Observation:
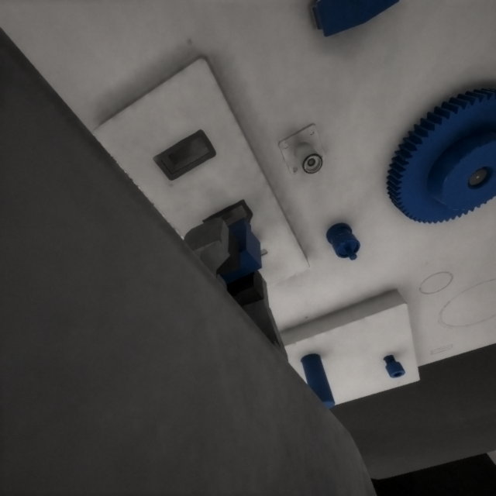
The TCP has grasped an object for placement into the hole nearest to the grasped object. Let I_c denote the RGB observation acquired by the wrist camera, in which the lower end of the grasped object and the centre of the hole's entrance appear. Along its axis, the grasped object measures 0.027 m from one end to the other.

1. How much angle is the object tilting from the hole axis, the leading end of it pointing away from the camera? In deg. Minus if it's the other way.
-1

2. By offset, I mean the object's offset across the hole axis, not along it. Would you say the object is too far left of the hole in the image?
No

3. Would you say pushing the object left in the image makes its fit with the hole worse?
No

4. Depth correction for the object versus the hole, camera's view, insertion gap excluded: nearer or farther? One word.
nearer

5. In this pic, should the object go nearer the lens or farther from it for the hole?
Nearer

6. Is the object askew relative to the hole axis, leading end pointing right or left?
right

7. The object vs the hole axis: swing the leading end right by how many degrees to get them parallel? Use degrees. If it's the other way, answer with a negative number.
-5
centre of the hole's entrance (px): (229, 220)
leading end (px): (234, 230)
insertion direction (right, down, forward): [-0.10, -0.63, 0.77]
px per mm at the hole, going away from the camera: 1.7
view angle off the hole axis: 33°
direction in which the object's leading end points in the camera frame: [-0.02, -0.65, 0.76]
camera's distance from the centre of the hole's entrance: 13.1 cm
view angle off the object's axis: 37°
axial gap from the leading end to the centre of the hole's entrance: 4.7 mm
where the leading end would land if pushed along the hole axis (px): (233, 225)
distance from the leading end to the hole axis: 3.3 mm
